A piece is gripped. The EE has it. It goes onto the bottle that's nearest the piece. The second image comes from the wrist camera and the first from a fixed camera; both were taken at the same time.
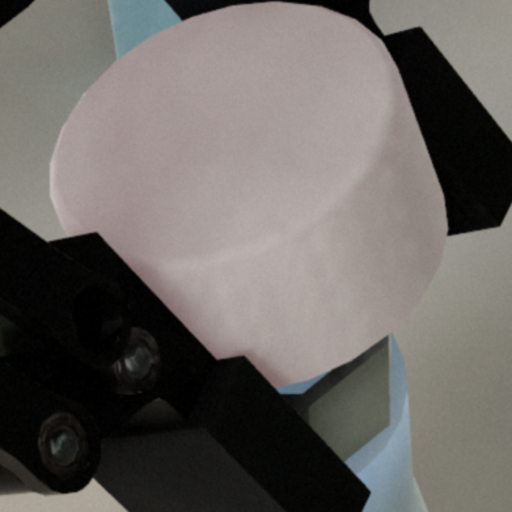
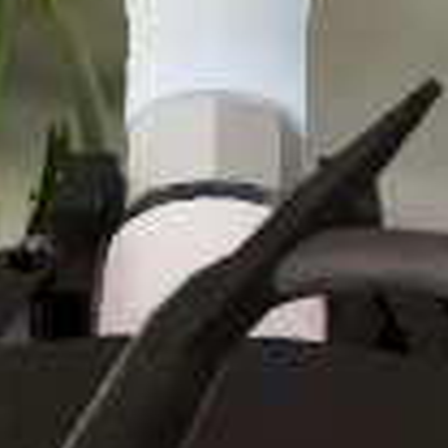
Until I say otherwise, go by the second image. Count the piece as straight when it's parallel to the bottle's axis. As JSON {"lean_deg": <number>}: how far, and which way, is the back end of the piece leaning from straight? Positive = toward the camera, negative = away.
{"lean_deg": 15.0}

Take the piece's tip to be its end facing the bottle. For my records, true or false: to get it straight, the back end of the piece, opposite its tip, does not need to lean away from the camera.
False

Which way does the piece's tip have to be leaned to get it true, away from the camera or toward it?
Toward

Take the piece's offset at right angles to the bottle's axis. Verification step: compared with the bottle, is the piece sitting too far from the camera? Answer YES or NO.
YES

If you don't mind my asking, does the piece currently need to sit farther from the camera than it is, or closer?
closer
